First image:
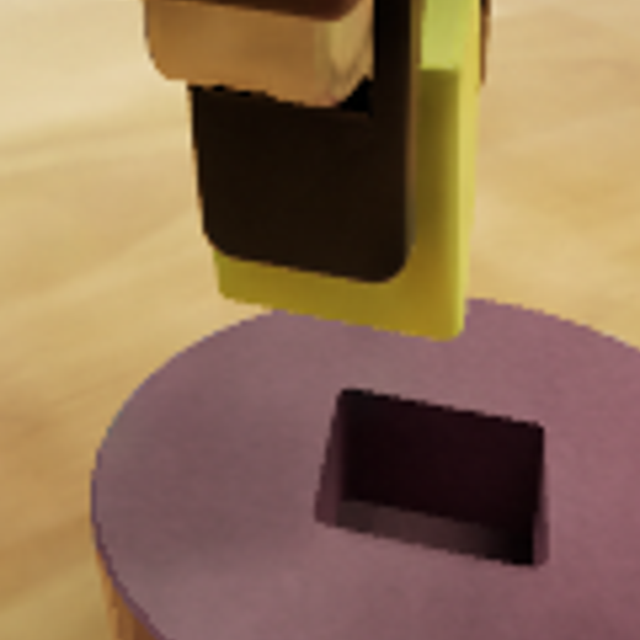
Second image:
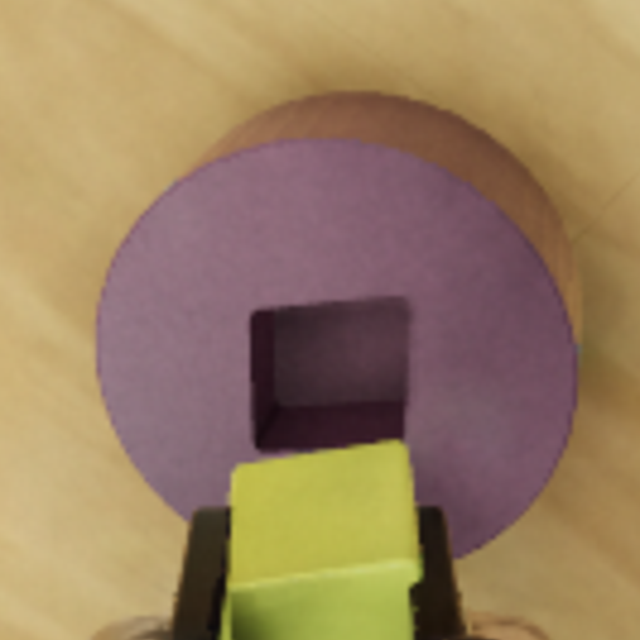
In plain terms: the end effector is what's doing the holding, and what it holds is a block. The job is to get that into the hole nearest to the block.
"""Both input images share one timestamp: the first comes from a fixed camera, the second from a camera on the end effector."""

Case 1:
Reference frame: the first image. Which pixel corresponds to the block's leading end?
(352, 242)
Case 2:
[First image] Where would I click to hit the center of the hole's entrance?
(434, 472)
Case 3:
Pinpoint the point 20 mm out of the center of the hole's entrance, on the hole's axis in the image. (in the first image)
(442, 345)
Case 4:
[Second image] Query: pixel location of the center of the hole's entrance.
(328, 377)
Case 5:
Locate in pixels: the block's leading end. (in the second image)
(320, 523)
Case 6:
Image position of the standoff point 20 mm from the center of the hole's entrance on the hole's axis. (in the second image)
(308, 424)
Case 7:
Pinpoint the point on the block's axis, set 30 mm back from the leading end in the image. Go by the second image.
(319, 632)
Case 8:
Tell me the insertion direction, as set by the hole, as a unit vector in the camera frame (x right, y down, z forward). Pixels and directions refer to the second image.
[0.19, -0.56, 0.81]
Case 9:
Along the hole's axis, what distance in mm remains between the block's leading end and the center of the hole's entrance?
35 mm
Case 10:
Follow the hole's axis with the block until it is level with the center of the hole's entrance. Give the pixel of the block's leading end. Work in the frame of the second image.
(353, 430)
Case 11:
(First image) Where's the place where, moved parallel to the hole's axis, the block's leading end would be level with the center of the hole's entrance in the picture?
(347, 478)
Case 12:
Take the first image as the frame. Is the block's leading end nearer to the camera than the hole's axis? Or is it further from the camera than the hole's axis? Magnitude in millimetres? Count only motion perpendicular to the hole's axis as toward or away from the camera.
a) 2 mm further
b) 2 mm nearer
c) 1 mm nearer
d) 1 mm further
b
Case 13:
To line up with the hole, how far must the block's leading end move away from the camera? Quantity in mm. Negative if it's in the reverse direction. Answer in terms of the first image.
2
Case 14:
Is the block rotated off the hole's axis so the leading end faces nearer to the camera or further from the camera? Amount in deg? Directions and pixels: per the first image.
further, 10°
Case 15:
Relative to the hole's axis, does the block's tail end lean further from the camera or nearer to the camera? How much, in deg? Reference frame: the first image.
nearer, 10°
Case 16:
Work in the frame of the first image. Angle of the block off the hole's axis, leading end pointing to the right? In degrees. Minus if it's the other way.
4
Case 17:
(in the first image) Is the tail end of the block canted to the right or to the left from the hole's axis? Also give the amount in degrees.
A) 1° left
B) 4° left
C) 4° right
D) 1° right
B
